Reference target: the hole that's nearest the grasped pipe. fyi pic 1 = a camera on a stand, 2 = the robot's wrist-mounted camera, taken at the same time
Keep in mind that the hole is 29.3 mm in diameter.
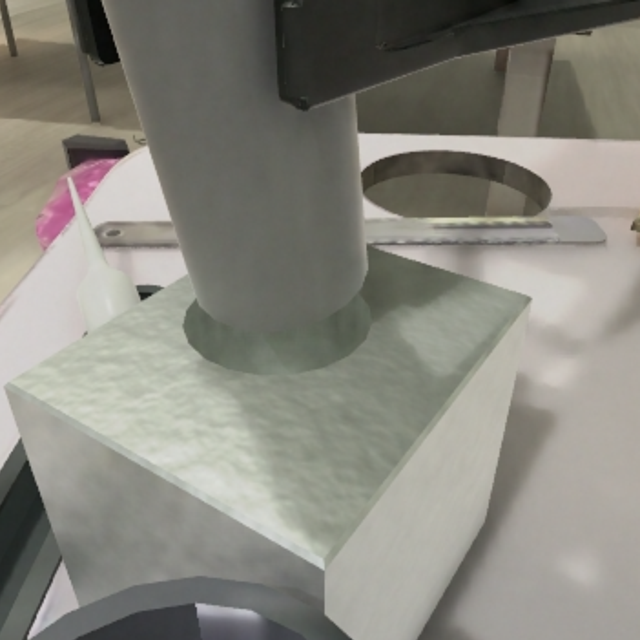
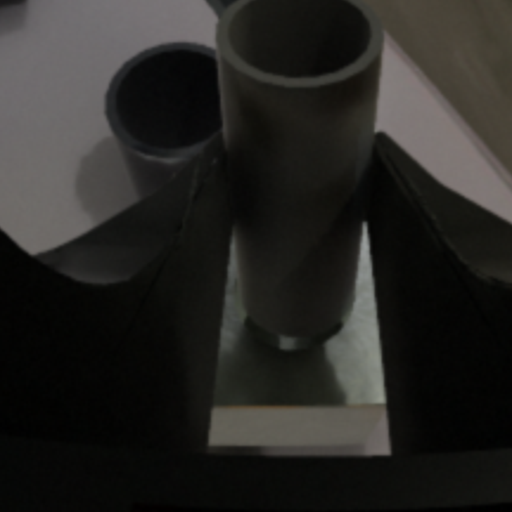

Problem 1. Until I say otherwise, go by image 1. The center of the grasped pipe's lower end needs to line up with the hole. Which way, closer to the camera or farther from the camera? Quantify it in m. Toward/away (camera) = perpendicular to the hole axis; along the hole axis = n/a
0.0016 m closer
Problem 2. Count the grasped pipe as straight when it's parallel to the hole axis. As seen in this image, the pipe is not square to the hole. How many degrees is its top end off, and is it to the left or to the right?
7 degrees, to the left
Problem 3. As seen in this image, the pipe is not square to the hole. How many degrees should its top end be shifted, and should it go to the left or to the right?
7 degrees, to the right
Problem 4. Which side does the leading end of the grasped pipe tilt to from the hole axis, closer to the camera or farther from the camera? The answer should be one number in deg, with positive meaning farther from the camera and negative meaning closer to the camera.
9
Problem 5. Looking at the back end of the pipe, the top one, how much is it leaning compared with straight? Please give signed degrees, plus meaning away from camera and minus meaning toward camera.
-9°
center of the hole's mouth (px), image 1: (278, 316)
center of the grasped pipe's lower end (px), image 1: (280, 270)
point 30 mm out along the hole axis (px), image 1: (270, 127)
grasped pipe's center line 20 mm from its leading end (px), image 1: (257, 153)
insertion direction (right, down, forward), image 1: [-0.02, 0.82, 0.57]
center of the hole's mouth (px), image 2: (294, 292)
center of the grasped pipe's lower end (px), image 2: (296, 287)
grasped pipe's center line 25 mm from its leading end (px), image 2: (297, 223)
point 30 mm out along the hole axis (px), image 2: (295, 242)
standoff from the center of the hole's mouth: 0.0075 m
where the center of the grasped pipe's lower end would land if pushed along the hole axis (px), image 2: (296, 298)
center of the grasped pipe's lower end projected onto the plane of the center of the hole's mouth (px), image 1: (281, 311)
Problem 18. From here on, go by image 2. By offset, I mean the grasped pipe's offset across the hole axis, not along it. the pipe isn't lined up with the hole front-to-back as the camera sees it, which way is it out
forward, toward the camera
